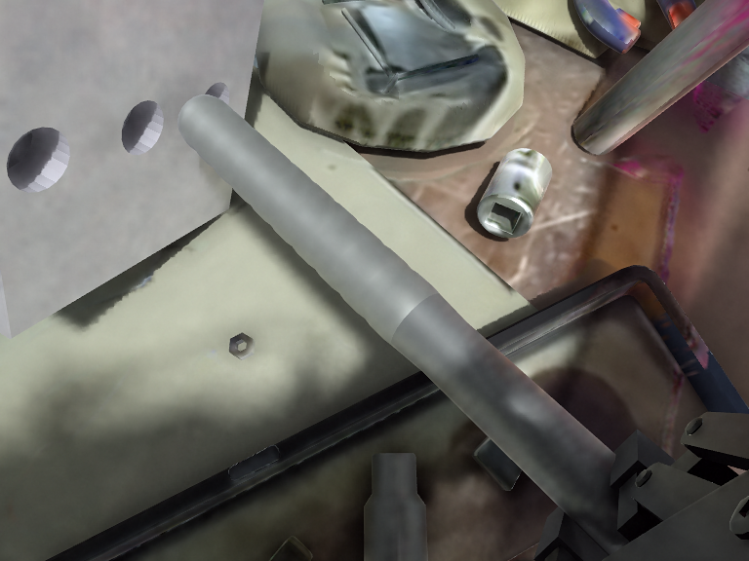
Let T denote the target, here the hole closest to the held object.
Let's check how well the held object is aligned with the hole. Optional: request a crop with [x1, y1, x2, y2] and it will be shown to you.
[30, 0, 420, 390]
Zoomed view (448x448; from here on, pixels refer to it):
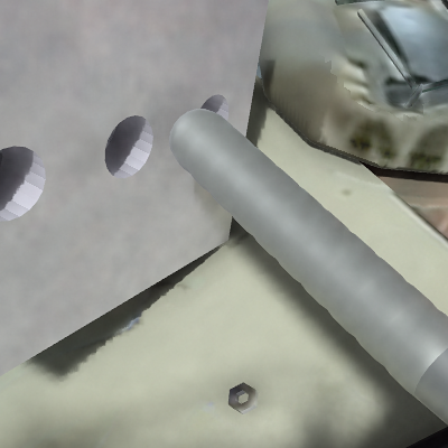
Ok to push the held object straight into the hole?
No. Tilt the held object's rear end 13° toward the top of the picture and 18° away from the viewer, pivoting on its leading end. Move the held object 11.3 mm toward the bottom of the picture. Then push it straight in.
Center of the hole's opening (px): (129, 147)
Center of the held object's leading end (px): (193, 133)
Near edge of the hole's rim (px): (108, 138)
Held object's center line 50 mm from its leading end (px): (305, 238)
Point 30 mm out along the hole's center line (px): (220, 194)
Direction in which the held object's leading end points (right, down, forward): [-0.67, -0.63, 0.39]
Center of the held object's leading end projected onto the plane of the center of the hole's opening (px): (146, 110)
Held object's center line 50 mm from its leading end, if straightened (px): (353, 213)
